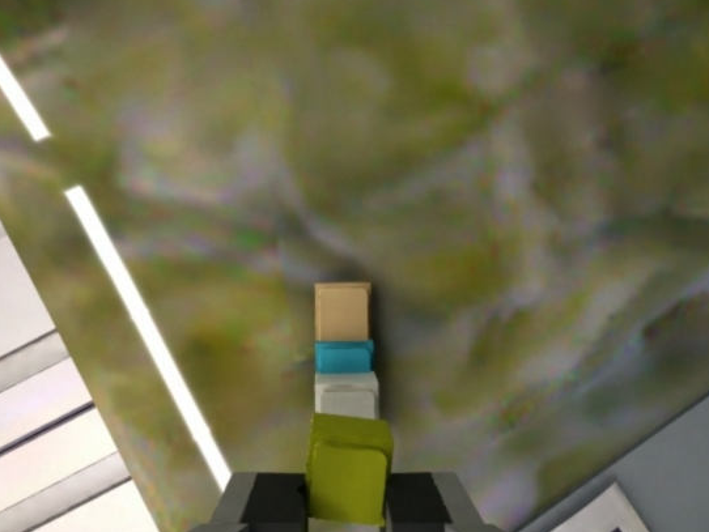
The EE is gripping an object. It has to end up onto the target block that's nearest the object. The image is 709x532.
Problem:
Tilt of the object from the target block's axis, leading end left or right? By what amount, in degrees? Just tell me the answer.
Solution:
Right, 1 degree

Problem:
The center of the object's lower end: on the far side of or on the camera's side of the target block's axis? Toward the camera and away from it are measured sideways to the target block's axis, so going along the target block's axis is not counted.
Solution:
Camera's side

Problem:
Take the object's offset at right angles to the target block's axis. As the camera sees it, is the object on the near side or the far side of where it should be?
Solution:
the near side

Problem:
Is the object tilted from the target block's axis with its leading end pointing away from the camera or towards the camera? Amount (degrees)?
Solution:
0 degrees

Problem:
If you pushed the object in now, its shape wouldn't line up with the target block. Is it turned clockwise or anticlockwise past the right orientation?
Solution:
It's turned clockwise past it.

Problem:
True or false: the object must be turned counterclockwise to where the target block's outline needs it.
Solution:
True

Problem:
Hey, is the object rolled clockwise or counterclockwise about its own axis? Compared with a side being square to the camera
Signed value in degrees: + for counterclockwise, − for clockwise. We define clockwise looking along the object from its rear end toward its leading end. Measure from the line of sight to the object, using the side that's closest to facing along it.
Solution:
-10

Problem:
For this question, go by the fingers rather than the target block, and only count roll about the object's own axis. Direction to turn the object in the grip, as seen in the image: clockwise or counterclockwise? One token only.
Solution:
counterclockwise

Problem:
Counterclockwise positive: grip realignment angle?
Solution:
+7°

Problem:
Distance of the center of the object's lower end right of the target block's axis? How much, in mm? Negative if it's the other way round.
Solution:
-0.9

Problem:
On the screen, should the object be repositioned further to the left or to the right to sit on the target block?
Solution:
It should be repositioned further to the right.
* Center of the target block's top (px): (348, 435)
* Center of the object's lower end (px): (345, 453)
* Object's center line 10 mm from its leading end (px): (347, 480)
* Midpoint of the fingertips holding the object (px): (343, 503)
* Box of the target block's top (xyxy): [319, 389, 377, 480]
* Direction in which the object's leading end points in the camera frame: [0.01, 0.01, 1.00]
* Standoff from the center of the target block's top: 13.0 mm
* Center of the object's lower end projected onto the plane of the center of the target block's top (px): (343, 425)
